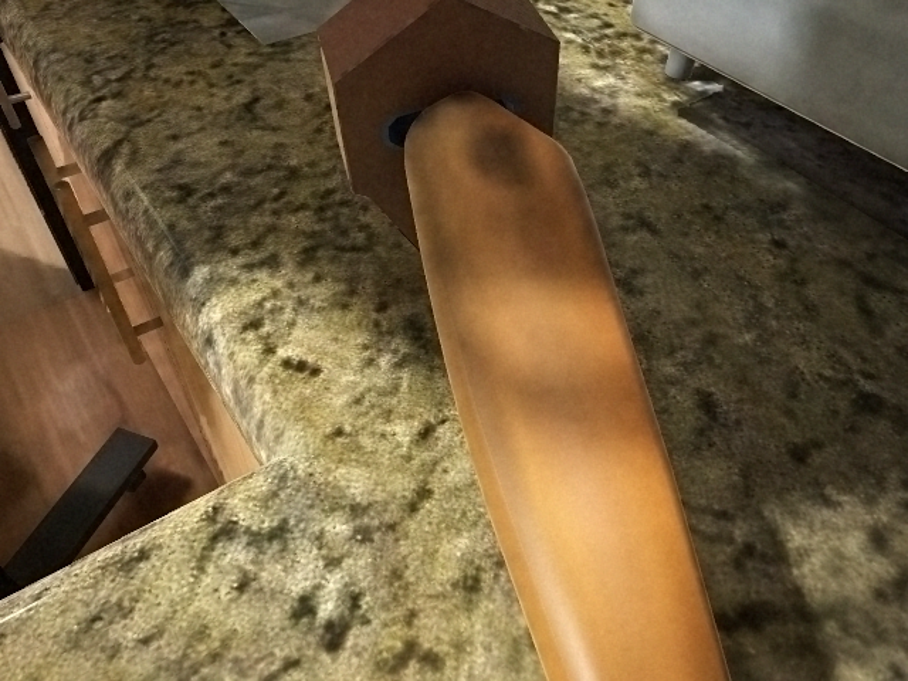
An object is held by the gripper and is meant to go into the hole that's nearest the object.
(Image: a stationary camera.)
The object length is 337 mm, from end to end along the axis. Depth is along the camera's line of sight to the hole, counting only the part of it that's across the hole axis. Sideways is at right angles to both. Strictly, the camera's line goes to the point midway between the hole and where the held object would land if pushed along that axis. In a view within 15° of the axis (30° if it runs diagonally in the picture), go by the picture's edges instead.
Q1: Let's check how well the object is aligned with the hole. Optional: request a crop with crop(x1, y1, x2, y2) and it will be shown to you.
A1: crop(240, 30, 660, 450)
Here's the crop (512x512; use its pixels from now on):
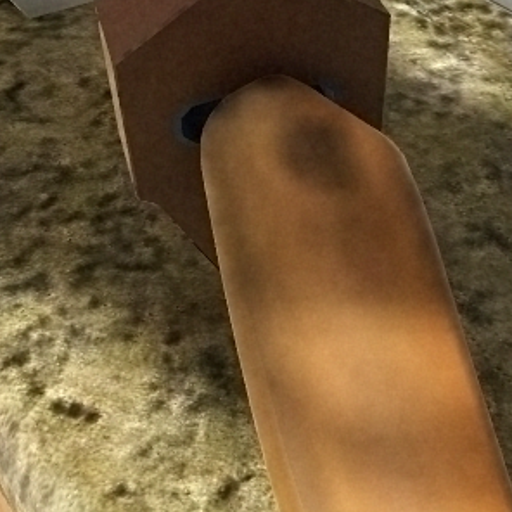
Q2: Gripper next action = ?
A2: Tilt the object's back end 5° right and 7° farther from the camera, pivoting on its leading end. Shift the object 3.7 mm left and 3.2 mm farther from the camera. Then guide it straight in.
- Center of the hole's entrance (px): (258, 113)
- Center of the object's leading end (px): (271, 95)
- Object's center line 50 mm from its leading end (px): (314, 241)
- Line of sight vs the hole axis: 35°
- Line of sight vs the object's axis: 28°
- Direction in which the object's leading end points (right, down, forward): [-0.13, -0.69, 0.71]
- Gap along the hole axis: 1.3 mm
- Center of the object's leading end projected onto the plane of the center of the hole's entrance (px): (269, 92)
